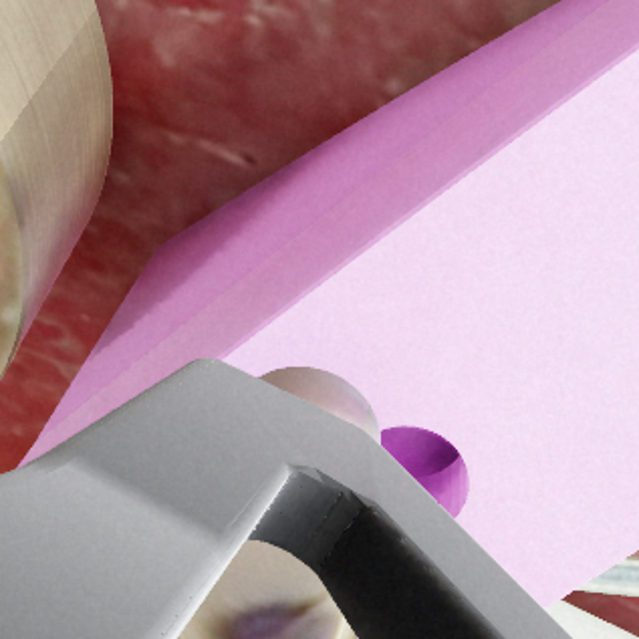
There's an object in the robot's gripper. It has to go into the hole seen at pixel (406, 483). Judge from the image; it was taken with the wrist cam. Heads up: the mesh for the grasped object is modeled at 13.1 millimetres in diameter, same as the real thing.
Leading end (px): (302, 438)
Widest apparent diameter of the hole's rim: 125 px
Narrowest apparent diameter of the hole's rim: 111 px
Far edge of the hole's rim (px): (395, 537)
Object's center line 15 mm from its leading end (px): (281, 525)
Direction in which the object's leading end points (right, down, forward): [0.08, -0.40, 0.91]
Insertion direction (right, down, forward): [0.10, -0.39, 0.91]
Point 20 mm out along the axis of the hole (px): (397, 570)
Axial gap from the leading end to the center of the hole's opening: 36 mm
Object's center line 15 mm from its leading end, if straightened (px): (277, 523)
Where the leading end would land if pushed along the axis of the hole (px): (342, 302)

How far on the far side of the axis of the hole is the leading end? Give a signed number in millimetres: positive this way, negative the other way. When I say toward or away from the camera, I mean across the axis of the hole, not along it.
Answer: -20

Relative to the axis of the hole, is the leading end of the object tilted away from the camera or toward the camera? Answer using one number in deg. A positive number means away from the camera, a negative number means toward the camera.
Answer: 0

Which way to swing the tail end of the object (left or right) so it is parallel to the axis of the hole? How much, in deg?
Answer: Left, 1°
